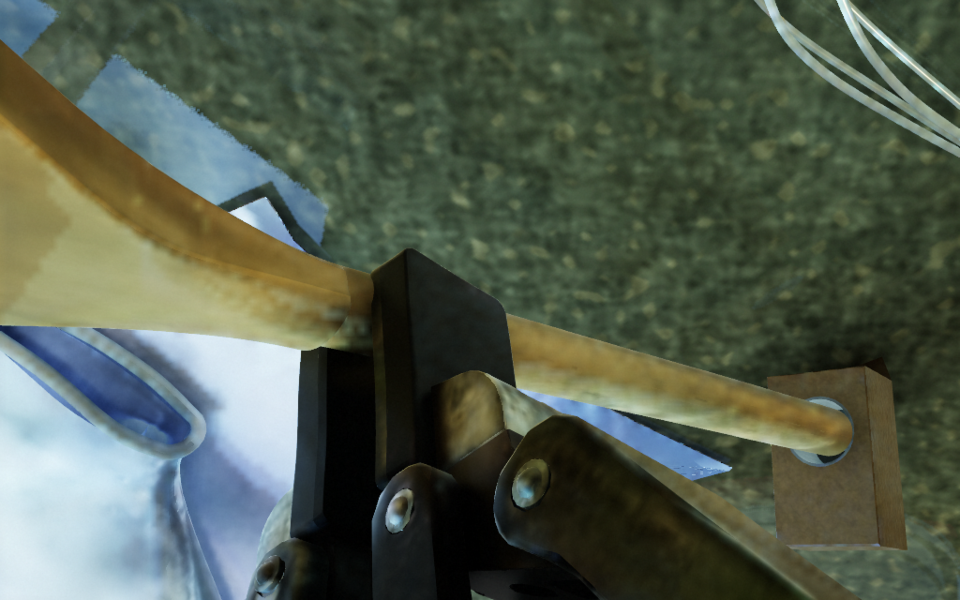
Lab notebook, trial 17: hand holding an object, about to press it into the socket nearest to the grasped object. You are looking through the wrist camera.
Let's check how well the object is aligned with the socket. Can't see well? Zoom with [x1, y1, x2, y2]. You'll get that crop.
[710, 340, 910, 540]
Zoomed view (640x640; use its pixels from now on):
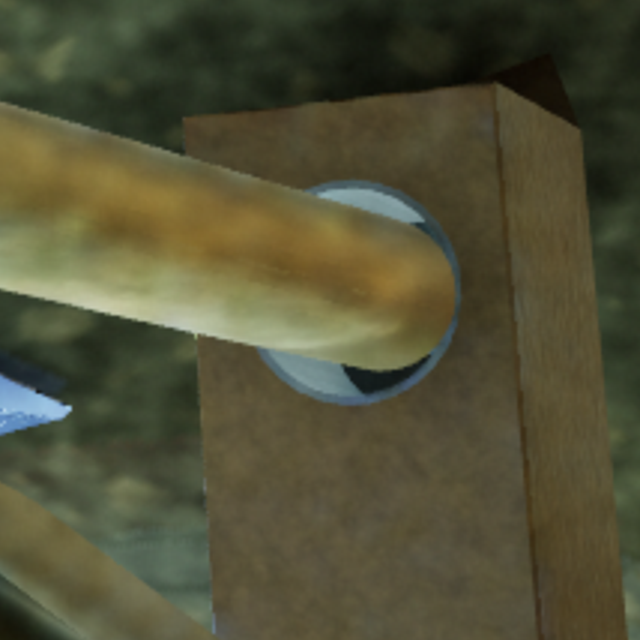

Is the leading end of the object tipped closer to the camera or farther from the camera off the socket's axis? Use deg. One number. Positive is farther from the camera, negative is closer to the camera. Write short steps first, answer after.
Leading end at (386, 296)
50 mm back along its center line: (129, 222)
If it were straight, that would be at (150, 207)
The difference has a component of 15.2 px farther from the camera
At about 12.62 px/mm, that's 15.2 / 12.62 = 1.2 mm
Its back end leans asin(1.2 / 50) = 1° that way, so its leading end points closer to the camera
=> -1

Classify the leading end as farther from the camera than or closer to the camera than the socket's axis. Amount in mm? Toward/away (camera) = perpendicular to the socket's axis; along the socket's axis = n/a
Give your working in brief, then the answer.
Leading end at (386, 296), socket at (349, 291)
Gap along the axis ≈ 11.2 mm
Pushed straight in, it lands at (431, 312)
Its miss has a component of 84.4 px closer to the camera
Scale that way ≈ 11.12 px/mm
Offset = 84.4 / 11.12 = 7.6 mm
=> closer, 7.6 mm

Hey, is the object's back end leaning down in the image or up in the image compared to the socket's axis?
down

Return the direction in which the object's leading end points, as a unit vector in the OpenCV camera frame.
[0.64, 0.21, 0.74]

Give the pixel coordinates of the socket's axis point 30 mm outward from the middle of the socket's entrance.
(219, 243)

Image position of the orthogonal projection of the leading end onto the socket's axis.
(303, 274)
